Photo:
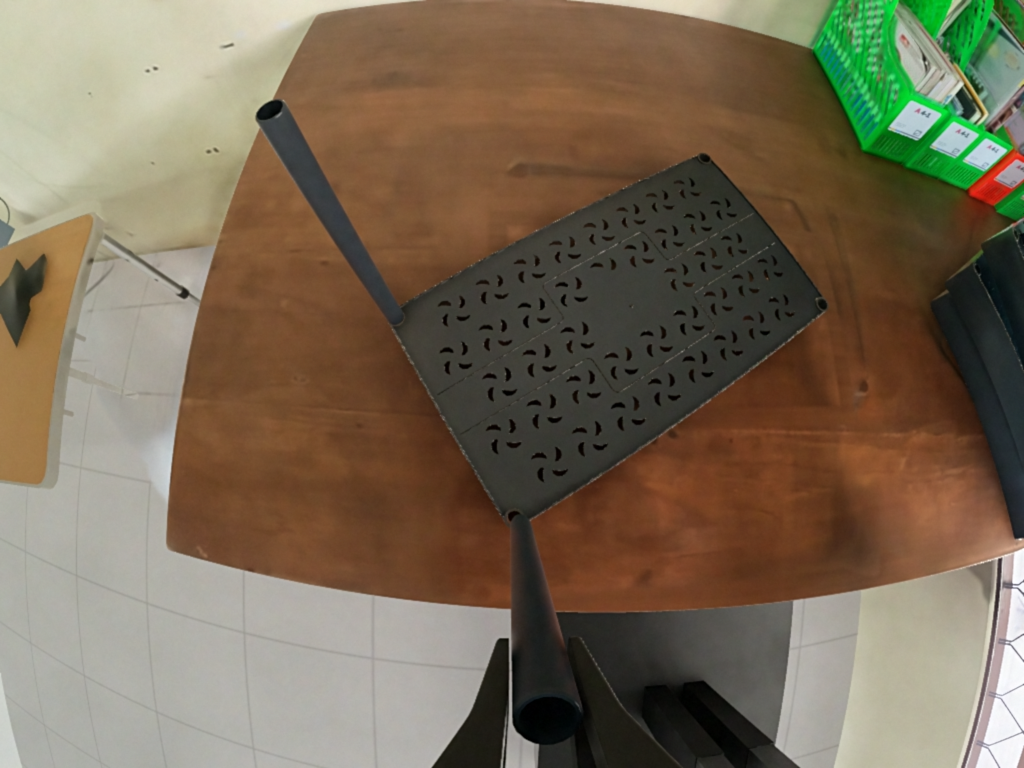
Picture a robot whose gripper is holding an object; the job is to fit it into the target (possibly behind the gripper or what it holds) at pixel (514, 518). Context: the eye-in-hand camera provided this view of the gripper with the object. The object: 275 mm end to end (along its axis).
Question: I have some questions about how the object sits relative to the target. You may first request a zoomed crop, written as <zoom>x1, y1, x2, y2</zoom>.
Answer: <zoom>470, 470, 570, 570</zoom>
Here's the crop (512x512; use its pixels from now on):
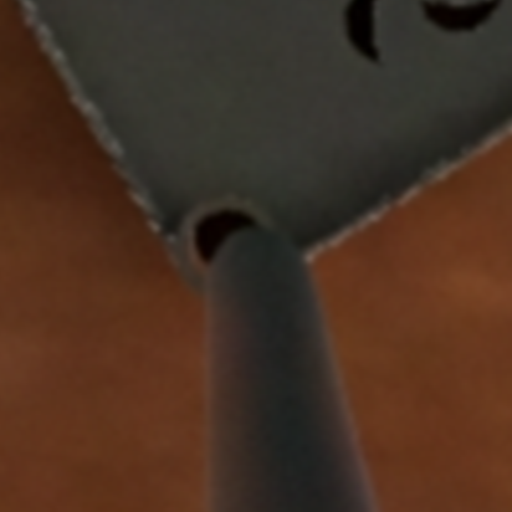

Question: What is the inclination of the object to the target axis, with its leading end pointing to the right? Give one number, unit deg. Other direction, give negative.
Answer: -1

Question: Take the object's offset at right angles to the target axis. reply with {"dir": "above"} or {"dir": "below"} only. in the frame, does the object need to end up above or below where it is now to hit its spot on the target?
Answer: {"dir": "above"}

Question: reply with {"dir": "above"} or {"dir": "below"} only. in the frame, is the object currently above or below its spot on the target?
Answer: {"dir": "below"}

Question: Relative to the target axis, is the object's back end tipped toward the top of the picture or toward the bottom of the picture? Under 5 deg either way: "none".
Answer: down

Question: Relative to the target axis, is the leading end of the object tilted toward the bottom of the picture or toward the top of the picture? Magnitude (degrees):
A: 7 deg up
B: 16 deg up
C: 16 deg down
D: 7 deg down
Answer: A

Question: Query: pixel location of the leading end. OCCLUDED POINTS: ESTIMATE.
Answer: (256, 266)

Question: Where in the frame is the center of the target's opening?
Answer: (227, 248)

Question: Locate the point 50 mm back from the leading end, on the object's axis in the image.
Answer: (264, 329)

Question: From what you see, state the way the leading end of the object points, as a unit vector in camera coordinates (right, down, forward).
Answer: [-0.01, 0.12, 0.99]

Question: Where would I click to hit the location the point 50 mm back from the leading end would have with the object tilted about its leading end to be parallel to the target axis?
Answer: (257, 283)

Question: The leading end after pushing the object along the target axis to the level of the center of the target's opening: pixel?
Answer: (255, 262)
